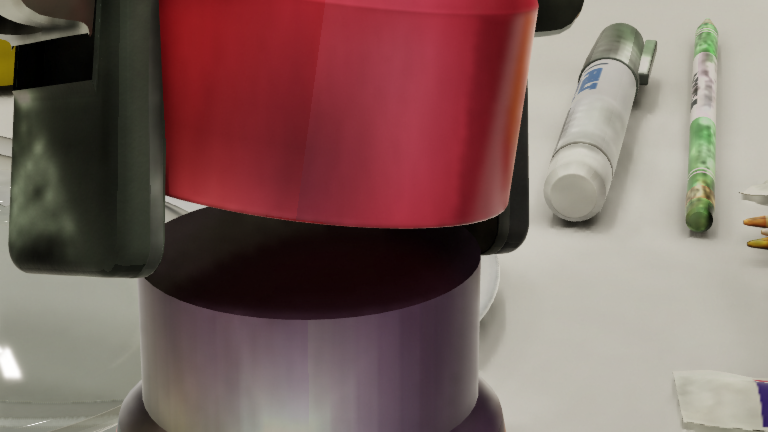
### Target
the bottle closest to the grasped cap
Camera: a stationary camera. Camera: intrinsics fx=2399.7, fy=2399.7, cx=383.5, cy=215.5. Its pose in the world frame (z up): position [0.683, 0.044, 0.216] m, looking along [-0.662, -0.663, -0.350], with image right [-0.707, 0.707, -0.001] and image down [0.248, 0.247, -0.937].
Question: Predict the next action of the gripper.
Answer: Tilt the grasped cap's top 8 deg to the left and 8 deg toward the viewer, pivoting on its bottom. Move the grasped cap 0.9 mm to the right. Then push it straight on.
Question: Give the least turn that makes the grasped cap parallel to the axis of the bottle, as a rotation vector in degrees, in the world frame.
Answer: [0, 11, 0]
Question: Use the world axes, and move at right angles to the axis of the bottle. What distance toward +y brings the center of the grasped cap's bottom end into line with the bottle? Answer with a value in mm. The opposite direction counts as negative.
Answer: 0.7
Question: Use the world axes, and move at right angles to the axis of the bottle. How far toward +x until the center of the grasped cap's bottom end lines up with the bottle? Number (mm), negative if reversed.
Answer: -0.6
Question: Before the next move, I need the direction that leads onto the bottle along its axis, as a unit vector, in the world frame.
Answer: [0.00, 0.00, -1.00]
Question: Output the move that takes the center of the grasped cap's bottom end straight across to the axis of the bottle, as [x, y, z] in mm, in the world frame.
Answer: [-0.6, 0.7, 0.0]
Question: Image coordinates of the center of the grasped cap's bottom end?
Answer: (299, 176)
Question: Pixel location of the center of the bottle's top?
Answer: (308, 252)
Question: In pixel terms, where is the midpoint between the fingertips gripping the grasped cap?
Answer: (281, 277)
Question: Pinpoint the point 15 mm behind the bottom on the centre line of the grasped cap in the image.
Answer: (315, 52)
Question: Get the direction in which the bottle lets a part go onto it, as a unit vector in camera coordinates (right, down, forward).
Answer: [0.00, 0.94, 0.35]
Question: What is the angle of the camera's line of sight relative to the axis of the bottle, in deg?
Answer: 69
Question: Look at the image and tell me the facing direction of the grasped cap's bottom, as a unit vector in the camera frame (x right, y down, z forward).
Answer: [-0.13, 0.97, 0.21]
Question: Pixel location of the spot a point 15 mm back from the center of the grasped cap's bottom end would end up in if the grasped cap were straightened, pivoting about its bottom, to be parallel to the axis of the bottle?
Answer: (297, 55)
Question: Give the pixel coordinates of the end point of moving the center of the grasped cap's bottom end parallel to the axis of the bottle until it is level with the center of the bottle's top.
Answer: (300, 252)
